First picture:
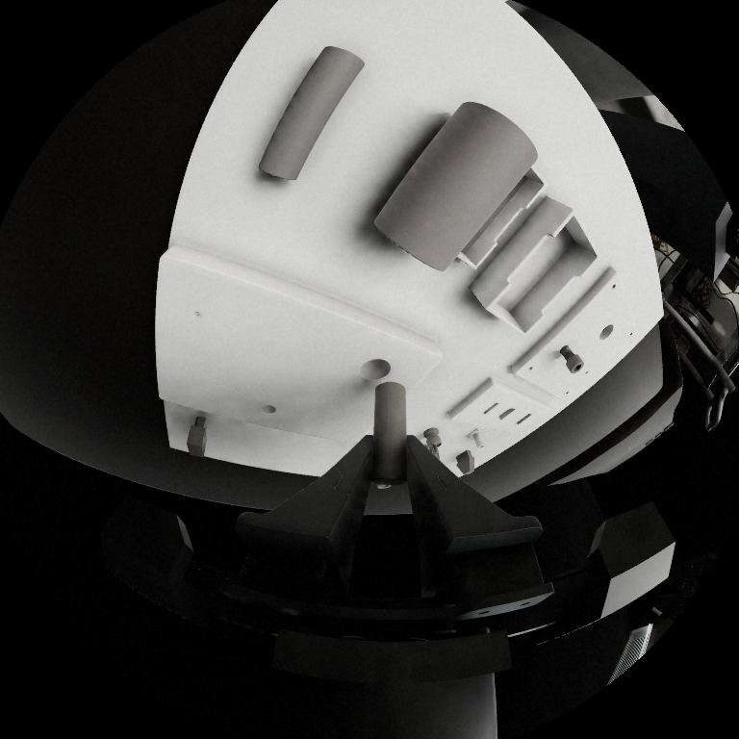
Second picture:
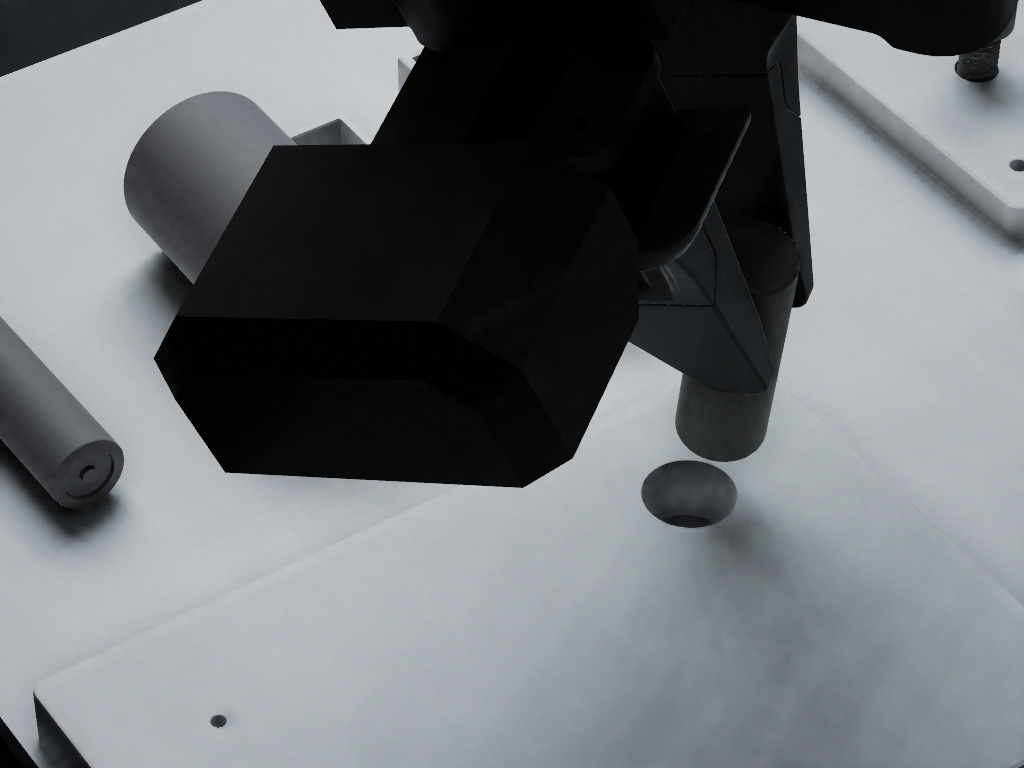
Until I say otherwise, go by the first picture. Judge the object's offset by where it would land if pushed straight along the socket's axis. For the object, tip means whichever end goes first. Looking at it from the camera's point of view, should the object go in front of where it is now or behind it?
front
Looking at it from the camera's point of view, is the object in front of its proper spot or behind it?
behind
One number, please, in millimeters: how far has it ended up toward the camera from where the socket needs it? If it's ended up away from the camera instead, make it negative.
-3.8 mm
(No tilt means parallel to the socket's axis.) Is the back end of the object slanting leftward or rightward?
It slants leftward.
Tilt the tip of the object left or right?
Left
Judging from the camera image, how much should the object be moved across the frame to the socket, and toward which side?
5.7 mm toward the left
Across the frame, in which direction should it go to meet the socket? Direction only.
left
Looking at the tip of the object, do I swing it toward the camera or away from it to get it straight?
Away
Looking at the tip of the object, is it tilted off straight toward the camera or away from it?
Toward
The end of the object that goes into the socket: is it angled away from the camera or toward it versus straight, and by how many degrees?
Toward the camera, 6°
